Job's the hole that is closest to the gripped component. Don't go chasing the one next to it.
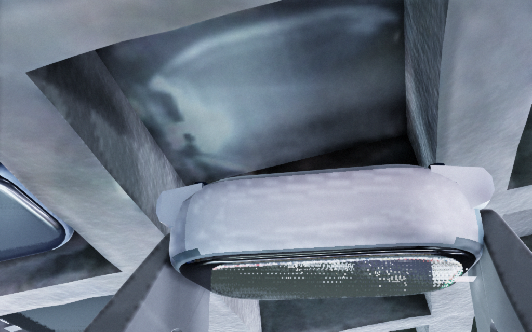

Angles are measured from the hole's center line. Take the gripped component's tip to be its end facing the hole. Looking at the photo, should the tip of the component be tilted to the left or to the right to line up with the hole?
To the left.
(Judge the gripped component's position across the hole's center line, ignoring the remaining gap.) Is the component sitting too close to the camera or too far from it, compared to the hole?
Too far
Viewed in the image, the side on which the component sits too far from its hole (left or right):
Right
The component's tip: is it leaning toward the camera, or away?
toward
